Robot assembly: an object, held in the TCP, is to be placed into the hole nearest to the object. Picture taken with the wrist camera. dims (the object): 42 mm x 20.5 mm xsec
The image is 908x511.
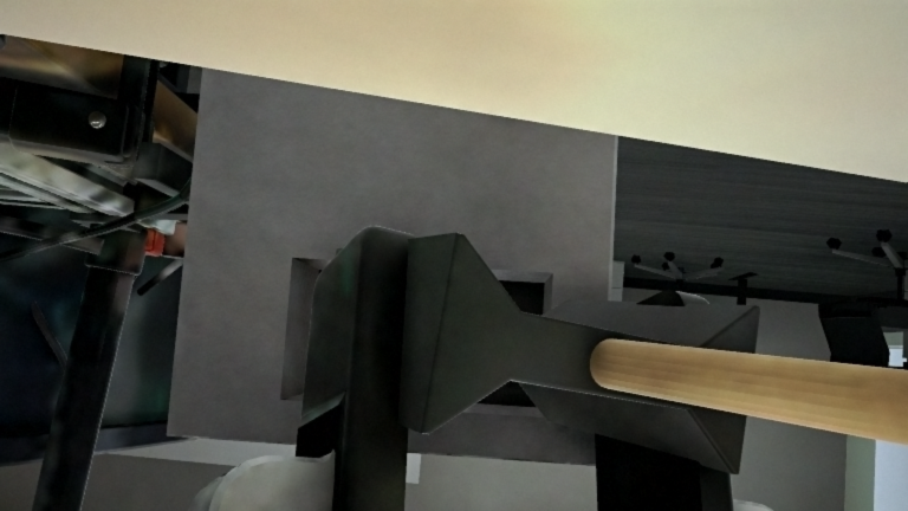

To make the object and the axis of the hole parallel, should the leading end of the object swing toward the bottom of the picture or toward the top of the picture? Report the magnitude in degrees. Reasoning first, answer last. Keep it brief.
Leading end at (448, 339)
50 mm back along its center line: (646, 368)
If it were straight, that would be at (422, 335)
The difference has a component of 33.4 px toward the bottom of the picture
At about 9.94 px/mm, that's 33.4 / 9.94 = 3.4 mm
Its back end leans asin(3.4 / 50) = 4° that way, so its leading end points toward the top of the picture
So: 4° down

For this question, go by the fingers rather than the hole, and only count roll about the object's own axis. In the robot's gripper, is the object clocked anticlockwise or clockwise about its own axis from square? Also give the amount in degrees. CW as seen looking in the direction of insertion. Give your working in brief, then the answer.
Across its leading end, its midline runs from (436, 404) to (459, 276)
Square in the fingers, that would run from (437, 404) to (458, 276)
So it's rolled about 1° clockwise
So: 1° clockwise

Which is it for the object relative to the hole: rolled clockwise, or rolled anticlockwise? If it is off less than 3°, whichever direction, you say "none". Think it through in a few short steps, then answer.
Across its leading end, its midline runs from (436, 404) to (459, 276)
Matched to the hole, that would run from (443, 404) to (452, 275)
So it's rolled about 7° clockwise
So: Clockwise

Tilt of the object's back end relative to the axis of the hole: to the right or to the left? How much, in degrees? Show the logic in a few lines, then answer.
Leading end at (448, 339)
50 mm back along its center line: (646, 368)
If it were straight, that would be at (422, 335)
The difference has a component of 226.5 px to the right
At about 9.91 px/mm, that's 226.5 / 9.91 = 22.9 mm
Its back end leans asin(22.9 / 50) = 27° that way, so its leading end points to the left
So: 27° right

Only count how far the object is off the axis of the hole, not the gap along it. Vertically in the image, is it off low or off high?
Low

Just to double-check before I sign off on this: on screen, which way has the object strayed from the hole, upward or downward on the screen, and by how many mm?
Downward, 0.7 mm
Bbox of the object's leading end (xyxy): [308, 249, 568, 420]
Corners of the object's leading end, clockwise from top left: (335, 249), (568, 300), (549, 420), (308, 385)
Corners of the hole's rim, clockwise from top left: (292, 257), (553, 272), (545, 417), (280, 399)
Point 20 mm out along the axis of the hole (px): (405, 334)
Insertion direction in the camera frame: [0.04, 0.11, 0.99]
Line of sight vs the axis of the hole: 5°
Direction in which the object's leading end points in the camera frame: [-0.42, 0.03, 0.91]

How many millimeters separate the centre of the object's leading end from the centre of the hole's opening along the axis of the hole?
Can't tell exactly from nearly end-on: probably 7 to 23 mm. A look from the side would settle it.
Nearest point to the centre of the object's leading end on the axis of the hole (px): (408, 335)
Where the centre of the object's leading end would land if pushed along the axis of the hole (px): (452, 340)
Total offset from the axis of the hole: 6.4 mm
